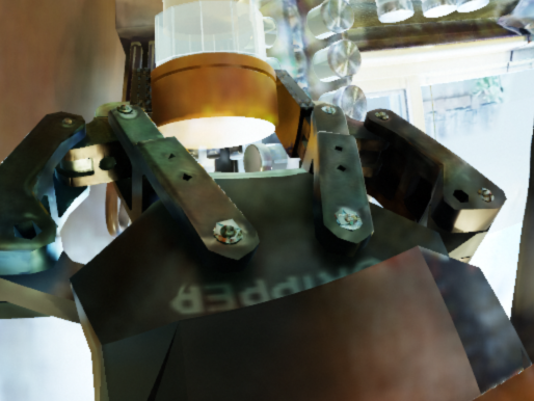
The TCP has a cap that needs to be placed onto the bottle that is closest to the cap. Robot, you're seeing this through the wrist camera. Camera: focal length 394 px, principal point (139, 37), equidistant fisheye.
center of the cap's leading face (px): (210, 80)
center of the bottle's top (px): (210, 65)
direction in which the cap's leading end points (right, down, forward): [0.03, -0.87, 0.49]
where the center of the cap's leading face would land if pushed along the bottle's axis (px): (210, 63)
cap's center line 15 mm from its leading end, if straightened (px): (212, 116)
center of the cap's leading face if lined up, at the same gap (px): (211, 81)
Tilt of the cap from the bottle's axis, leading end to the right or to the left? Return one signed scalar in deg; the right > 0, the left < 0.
0.0
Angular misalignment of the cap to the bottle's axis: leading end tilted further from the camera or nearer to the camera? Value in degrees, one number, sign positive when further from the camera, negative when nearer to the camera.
13.1
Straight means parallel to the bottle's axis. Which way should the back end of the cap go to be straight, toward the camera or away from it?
Away from the camera, by 13.1°.
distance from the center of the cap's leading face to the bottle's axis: 2.5 mm
